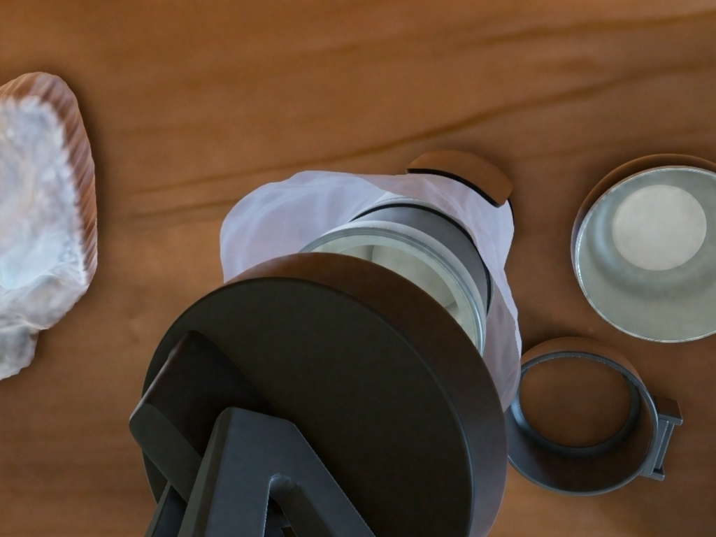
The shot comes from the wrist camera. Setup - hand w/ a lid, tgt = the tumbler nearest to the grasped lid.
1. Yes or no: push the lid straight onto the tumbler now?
No. Tilt the lid's back end 8° right and 6° down in the image, pivoting on its leading end. Move the lid 12.0 mm left and 12.1 mm down in the image. Then slide it straight on.
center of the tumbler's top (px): [370, 336]
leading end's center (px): [329, 429]
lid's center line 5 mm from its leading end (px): [318, 438]
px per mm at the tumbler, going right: 3.1
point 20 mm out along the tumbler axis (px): [353, 361]
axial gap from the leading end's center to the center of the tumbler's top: 79.4 mm
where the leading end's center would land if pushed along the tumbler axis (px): [409, 303]
